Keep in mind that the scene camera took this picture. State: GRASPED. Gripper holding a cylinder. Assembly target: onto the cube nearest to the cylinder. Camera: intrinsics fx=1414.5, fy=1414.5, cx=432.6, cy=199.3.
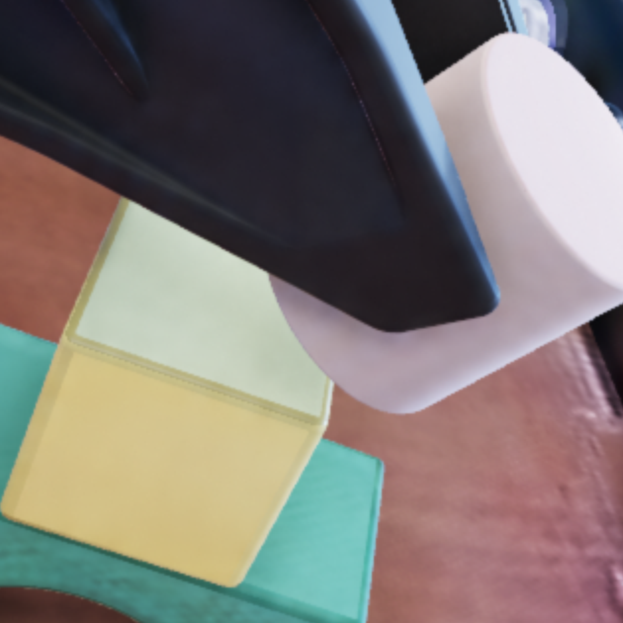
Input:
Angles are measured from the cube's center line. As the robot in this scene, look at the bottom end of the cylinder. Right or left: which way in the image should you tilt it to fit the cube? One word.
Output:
right

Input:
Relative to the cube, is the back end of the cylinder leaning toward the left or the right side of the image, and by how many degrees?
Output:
Toward the right side, 26 degrees

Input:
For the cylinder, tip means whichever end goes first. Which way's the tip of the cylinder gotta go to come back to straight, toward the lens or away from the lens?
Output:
Toward

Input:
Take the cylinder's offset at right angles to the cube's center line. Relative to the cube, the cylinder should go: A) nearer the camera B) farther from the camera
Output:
B

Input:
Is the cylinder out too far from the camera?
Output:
No
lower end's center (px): (358, 291)
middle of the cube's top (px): (221, 294)
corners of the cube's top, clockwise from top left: (125, 174), (354, 258), (330, 429), (59, 338)
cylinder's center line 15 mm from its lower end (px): (463, 227)
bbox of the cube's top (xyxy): [59, 174, 354, 429]
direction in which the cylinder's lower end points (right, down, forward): [-0.74, 0.47, 0.48]
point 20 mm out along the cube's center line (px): (281, 155)
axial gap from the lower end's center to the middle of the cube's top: 0.011 m
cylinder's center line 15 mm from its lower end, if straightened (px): (412, 183)
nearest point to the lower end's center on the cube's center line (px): (252, 223)
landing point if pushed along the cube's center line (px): (323, 360)
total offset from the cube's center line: 0.014 m
